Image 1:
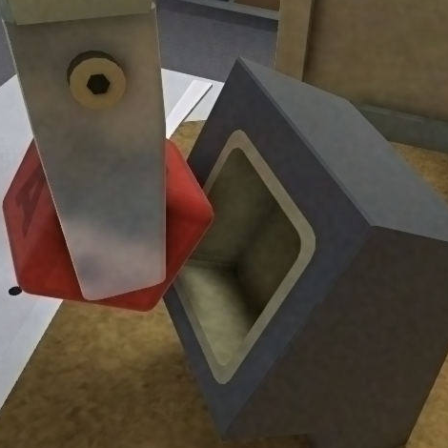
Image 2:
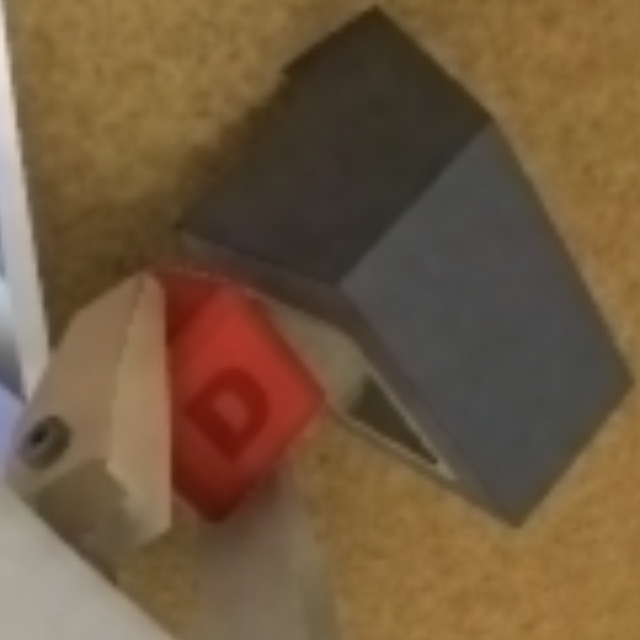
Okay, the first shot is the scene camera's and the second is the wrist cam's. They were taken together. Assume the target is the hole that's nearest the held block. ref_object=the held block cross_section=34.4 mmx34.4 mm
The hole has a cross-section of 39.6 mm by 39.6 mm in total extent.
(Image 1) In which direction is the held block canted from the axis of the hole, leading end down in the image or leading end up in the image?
down
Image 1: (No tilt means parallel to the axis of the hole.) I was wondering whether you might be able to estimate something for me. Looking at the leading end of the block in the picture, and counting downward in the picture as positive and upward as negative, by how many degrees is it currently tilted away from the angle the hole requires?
+5°
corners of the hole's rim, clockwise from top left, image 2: (240, 291), (343, 338), (445, 471), (338, 410)
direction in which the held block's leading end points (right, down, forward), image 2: [0.66, -0.71, 0.25]
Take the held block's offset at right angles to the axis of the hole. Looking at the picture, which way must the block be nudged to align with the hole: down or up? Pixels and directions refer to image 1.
Down
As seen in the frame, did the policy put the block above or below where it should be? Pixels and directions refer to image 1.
Above
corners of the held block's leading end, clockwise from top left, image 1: (178, 142), (221, 216), (154, 315), (122, 235)
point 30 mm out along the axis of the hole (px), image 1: (109, 236)
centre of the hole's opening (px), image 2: (340, 379)
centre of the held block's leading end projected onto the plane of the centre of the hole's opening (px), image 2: (265, 303)
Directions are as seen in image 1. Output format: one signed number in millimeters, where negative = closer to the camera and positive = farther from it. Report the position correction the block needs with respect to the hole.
-21
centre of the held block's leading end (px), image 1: (166, 226)
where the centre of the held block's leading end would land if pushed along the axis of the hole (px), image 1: (188, 230)
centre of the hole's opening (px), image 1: (229, 254)
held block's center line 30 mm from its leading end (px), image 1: (52, 195)
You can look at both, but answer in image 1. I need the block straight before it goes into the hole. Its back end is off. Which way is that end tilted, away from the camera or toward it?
Toward the camera.
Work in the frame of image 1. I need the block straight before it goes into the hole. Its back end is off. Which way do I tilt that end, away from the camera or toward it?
Away from the camera.
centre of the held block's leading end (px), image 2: (243, 325)
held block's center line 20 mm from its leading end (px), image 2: (176, 400)
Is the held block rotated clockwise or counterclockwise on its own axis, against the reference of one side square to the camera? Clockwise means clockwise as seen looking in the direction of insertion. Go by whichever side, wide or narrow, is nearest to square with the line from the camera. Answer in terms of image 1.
clockwise
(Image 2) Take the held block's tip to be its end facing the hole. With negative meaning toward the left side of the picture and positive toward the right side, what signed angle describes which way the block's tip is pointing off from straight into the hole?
-3°
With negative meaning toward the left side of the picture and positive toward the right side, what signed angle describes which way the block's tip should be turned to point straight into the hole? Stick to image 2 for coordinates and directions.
+3°
